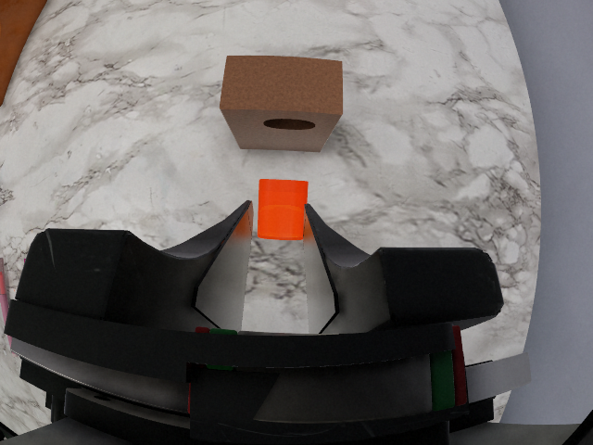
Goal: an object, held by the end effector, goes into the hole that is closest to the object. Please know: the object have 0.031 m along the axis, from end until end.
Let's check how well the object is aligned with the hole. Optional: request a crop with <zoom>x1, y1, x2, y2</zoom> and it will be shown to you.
<zoom>180, 50, 390, 260</zoom>
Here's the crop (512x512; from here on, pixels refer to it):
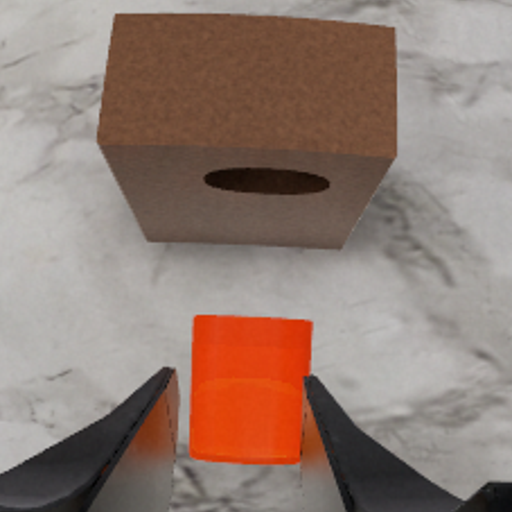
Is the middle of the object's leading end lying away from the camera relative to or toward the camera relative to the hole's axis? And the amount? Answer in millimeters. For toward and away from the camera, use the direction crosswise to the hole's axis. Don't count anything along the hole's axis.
4.5 mm away
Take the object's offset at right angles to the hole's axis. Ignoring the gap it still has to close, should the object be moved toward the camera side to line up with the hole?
Yes
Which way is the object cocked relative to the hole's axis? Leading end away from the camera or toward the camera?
toward
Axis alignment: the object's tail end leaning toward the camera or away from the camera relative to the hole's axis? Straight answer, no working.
away
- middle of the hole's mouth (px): (266, 181)
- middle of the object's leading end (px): (253, 317)
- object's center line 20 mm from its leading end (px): (248, 409)
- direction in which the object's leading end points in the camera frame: [0.05, -0.99, -0.11]
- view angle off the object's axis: 87.5 deg
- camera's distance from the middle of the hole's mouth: 15.2 cm
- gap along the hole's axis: 29.8 mm
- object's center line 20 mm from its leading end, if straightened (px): (249, 410)
